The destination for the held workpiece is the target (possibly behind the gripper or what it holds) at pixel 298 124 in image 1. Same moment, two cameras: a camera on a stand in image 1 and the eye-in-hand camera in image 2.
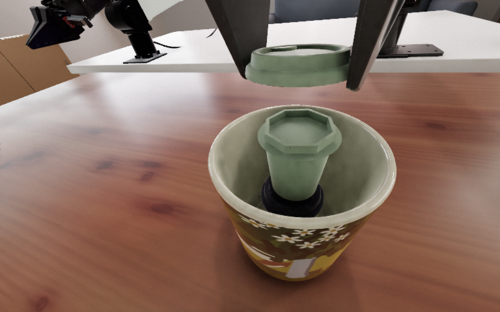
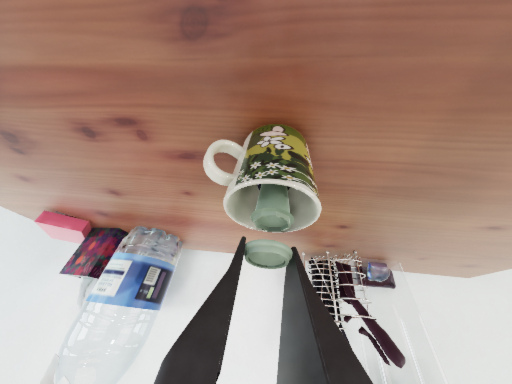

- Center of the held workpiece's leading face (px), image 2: (267, 251)

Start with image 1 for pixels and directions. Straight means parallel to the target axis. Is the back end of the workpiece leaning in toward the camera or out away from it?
away

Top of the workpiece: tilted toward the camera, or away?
Away
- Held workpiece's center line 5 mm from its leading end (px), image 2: (266, 257)
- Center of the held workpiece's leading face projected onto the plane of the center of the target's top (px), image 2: (269, 224)
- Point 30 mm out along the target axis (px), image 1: (304, 44)
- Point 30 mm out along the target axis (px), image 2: (269, 263)
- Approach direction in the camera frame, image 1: [0.10, 0.75, 0.66]
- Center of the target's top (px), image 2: (271, 224)

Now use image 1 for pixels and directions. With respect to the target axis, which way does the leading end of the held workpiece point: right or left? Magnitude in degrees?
Left, 1.0 degrees

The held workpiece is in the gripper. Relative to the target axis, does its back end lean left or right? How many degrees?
Right, 1.0 degrees
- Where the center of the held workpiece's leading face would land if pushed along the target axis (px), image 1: (293, 125)
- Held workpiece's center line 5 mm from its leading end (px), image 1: (298, 56)
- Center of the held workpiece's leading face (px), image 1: (296, 72)

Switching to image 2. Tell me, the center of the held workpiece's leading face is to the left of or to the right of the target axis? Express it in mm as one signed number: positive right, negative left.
-1.9

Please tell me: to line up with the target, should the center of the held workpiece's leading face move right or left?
Right
